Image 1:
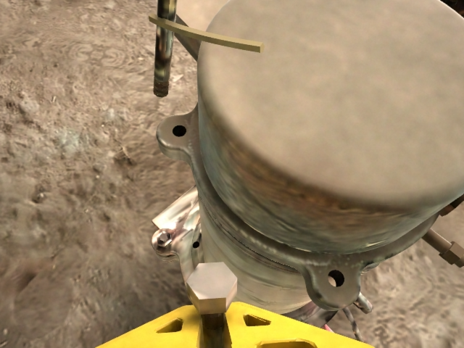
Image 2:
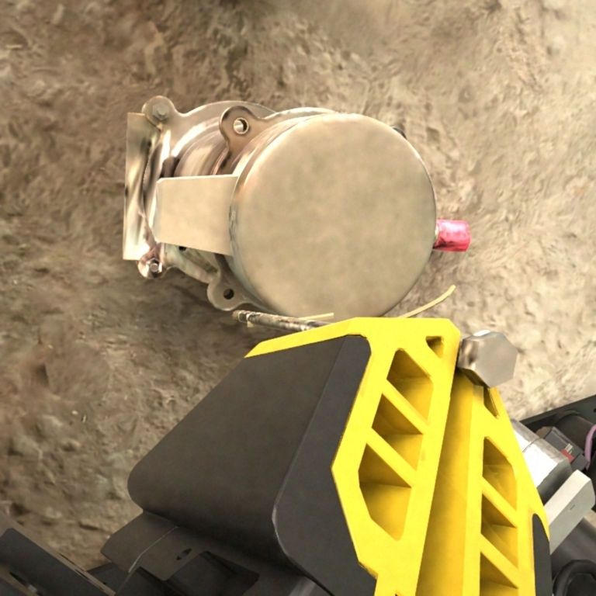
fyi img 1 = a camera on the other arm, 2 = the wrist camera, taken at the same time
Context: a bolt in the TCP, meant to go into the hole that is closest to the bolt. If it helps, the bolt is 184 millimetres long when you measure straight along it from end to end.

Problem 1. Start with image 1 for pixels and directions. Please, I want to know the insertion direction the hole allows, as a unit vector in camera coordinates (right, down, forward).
[-0.04, 0.46, 0.89]
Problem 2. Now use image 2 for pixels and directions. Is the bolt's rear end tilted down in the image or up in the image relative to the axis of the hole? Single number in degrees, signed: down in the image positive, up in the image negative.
-12
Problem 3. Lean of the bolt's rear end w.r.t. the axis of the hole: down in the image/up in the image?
up
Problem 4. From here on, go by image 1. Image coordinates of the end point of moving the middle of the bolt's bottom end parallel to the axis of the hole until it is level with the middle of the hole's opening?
x=169, y=135
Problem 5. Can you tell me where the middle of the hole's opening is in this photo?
x=179, y=130
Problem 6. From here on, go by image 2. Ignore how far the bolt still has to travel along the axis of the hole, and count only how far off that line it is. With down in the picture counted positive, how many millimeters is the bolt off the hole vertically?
4.4 mm
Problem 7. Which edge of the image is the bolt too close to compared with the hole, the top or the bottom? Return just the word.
bottom
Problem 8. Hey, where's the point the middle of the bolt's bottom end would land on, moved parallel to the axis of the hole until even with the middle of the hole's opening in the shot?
x=225, y=302
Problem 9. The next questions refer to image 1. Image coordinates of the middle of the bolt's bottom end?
x=160, y=93
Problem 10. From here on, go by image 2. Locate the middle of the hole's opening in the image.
x=228, y=294
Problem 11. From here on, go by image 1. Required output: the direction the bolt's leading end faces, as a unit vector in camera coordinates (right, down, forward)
[-0.21, 0.56, 0.80]
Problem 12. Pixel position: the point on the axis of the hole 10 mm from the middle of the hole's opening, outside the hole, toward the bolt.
x=177, y=116
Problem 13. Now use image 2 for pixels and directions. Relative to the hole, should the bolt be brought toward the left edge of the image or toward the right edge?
It should be brought toward the right edge.
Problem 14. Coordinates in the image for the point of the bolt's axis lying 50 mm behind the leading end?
x=270, y=320
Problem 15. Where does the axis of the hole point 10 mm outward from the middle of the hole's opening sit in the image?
x=232, y=298
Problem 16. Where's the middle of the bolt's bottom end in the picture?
x=237, y=315
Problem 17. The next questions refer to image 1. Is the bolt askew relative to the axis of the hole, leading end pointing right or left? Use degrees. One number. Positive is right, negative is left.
-11
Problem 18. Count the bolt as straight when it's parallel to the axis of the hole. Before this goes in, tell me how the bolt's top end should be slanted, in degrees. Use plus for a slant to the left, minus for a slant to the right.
+11°
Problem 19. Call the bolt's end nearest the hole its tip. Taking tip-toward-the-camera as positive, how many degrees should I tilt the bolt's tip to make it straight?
-5 degrees
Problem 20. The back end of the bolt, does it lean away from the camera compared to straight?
Yes
